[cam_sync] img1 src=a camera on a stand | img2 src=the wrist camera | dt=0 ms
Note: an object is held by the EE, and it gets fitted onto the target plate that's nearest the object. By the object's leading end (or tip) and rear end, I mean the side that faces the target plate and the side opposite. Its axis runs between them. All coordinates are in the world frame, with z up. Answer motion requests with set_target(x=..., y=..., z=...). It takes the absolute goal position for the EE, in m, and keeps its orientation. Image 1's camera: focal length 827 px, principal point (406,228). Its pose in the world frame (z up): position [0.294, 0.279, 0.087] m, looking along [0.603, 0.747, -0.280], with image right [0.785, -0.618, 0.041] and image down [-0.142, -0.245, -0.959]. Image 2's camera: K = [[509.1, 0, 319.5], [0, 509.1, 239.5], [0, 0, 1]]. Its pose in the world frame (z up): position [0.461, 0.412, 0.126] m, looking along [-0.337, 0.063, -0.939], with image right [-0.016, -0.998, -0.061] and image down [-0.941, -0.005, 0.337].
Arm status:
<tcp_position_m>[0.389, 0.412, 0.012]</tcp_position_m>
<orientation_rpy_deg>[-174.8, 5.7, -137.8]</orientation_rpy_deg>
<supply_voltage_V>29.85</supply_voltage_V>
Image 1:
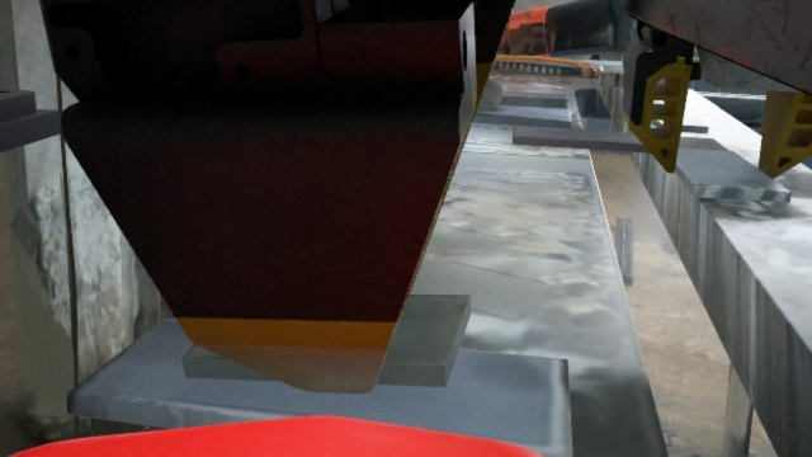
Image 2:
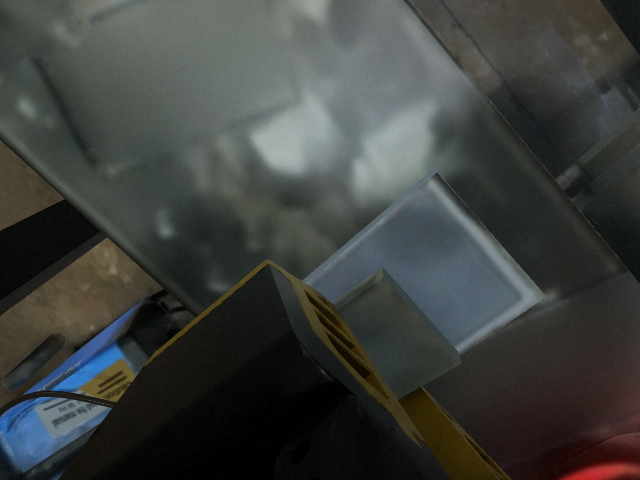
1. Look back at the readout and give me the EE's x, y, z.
[0.389, 0.412, 0.012]
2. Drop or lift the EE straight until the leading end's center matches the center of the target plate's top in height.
set_target(x=0.389, y=0.412, z=0.005)
